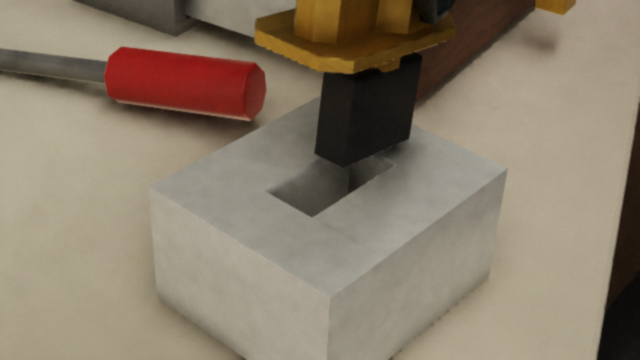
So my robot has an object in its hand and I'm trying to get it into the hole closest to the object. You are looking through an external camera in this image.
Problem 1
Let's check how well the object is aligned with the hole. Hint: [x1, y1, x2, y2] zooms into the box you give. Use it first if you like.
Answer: [230, 20, 540, 330]
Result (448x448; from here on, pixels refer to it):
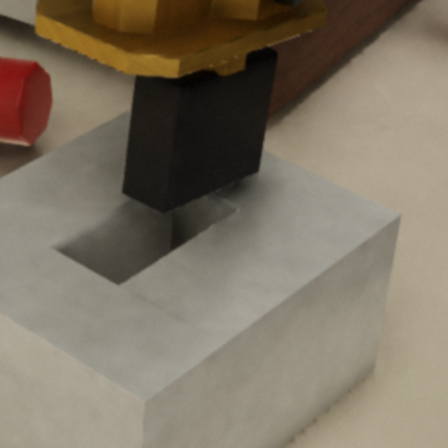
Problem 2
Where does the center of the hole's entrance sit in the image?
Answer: (148, 226)
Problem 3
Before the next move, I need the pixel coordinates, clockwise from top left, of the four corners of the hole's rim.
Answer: (54, 246), (174, 175), (238, 206), (119, 283)
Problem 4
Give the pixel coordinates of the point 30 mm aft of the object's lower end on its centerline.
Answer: (214, 15)
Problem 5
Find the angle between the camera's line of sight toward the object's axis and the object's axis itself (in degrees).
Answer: 64°
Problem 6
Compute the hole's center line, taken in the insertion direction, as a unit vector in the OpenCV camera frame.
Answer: [-0.04, 0.82, 0.57]
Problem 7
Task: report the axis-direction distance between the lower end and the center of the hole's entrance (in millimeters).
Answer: 3.5 mm
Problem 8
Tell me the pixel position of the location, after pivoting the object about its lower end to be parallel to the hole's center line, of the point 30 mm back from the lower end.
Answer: (202, 22)
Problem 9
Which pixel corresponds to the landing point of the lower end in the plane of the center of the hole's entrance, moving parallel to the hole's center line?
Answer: (189, 202)
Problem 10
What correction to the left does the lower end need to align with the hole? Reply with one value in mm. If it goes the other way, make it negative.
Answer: 6.7
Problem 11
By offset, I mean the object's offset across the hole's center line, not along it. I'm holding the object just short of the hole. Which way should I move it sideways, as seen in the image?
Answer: Left.
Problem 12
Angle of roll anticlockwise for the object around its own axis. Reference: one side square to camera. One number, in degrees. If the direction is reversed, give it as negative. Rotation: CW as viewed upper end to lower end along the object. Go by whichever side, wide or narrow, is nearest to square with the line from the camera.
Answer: -36
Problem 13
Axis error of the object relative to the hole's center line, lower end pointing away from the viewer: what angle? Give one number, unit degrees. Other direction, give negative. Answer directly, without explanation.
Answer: -6
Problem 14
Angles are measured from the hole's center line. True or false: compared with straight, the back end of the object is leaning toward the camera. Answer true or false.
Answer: false
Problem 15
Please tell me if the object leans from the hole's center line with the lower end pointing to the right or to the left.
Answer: left
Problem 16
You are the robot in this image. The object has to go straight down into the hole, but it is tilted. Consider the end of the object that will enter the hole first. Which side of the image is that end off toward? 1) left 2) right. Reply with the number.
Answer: 1
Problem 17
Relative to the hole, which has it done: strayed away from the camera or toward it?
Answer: away
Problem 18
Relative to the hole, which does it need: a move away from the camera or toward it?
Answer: toward
